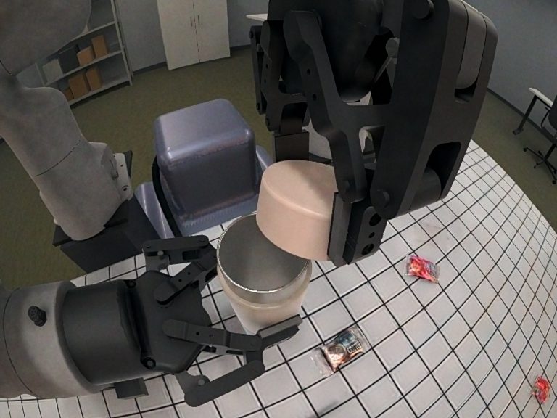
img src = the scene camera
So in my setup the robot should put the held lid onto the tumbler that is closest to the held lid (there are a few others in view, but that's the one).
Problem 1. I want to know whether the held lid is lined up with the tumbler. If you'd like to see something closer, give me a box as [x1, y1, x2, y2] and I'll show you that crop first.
[170, 98, 490, 418]
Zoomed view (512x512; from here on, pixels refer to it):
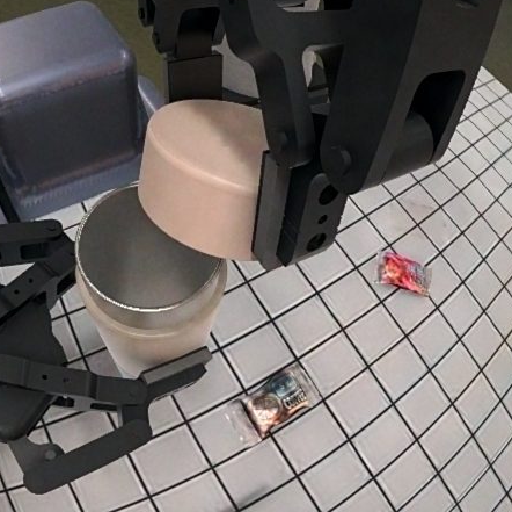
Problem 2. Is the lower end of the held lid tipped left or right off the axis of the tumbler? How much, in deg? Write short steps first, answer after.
Lower end at [225, 199]
20 mm back along its center line: [239, 151]
If it were straight, that would be at [232, 162]
The difference has a component of 7.9 px right
At about 3.01 px/mm, that's 7.9 / 3.01 = 2.6 mm
Its top leans asin(2.6 / 20) = 7° that way, so its lower end points left
So: 7° left
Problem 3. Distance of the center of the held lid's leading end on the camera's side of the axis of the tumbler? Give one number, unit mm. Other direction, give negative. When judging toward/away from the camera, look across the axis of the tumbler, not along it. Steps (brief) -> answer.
Lower end at [225, 199], tumbler at [149, 240]
Gap along the axis ≈ 12.0 mm
Pushed straight on, it lands at [221, 218]
Its miss has a component of 27.9 px farther from the camera
Scale that way ≈ 2.25 px/mm
Offset = 27.9 / 2.25 = 12.4 mm
So: -12.4
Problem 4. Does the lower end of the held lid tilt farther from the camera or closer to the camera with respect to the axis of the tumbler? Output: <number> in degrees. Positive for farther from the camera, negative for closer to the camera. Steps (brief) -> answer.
Lower end at [225, 199]
20 mm back along its center line: [239, 151]
If it were straight, that would be at [232, 162]
The difference has a component of 14.6 px farther from the camera
At about 2.24 px/mm, that's 14.6 / 2.24 = 6.5 mm
Its top leans asin(6.5 / 20) = 19° that way, so its lower end points closer to the camera
So: -19
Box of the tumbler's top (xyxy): [74, 180, 225, 312]
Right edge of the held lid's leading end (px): [306, 215]
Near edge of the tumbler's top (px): [139, 312]
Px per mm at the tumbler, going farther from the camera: 2.3
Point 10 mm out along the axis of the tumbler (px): [148, 225]
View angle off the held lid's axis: 57°
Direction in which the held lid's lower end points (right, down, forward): [-0.18, 0.83, 0.52]
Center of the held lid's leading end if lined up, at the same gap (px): [148, 222]
